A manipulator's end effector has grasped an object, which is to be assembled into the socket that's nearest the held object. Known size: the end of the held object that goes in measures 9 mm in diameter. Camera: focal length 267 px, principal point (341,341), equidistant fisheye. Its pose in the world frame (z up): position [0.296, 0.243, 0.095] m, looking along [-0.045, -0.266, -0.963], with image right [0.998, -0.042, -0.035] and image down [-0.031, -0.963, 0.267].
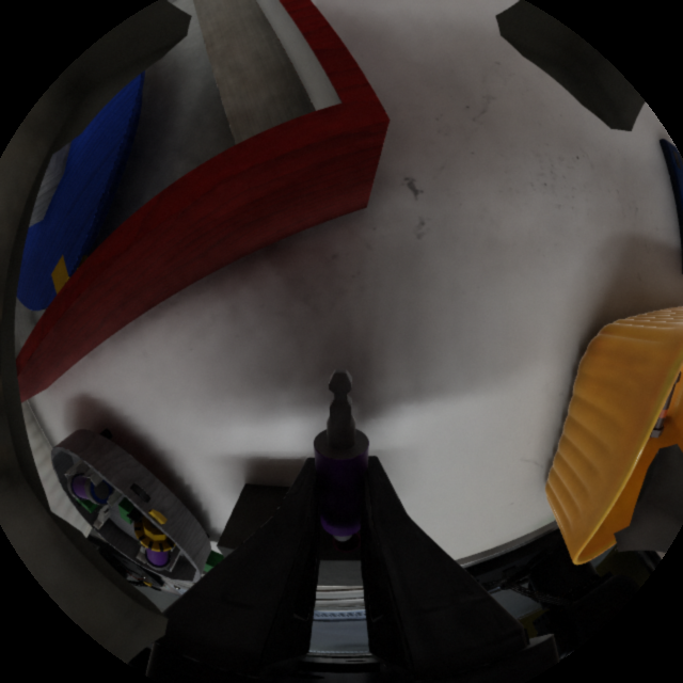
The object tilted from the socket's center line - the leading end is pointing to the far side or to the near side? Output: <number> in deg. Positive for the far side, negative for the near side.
1
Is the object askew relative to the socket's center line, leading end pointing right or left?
left
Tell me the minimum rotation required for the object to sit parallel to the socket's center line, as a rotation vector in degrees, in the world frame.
[-1, 0, 3]
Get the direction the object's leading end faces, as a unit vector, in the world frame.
[-0.03, -1.00, -0.01]
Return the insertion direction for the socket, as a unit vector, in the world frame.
[0.03, -1.00, 0.00]
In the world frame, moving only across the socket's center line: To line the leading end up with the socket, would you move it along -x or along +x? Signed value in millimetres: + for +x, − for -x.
2
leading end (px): (342,536)
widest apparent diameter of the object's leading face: 17 px
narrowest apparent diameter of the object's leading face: 13 px
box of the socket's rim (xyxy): [334, 531, 359, 550]
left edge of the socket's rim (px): (334,542)
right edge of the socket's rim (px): (359,539)
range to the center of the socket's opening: 13.6 cm
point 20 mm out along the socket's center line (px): (344,517)
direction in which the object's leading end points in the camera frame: [0.01, 0.96, 0.28]
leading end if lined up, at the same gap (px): (346,536)
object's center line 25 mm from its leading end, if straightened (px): (338,503)
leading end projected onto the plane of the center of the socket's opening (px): (343,541)
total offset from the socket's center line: 2 mm
